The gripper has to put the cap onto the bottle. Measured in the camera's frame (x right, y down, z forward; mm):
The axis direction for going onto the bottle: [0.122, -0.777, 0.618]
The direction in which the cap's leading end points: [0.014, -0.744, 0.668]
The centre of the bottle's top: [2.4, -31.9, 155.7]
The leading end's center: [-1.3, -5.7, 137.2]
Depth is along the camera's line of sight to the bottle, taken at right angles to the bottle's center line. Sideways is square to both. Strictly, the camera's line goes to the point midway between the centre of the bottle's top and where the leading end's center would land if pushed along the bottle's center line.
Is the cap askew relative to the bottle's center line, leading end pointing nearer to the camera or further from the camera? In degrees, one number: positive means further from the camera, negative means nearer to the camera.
4

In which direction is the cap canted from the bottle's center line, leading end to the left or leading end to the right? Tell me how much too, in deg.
6° left

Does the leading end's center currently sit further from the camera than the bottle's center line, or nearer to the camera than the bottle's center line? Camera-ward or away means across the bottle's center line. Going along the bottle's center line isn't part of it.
further
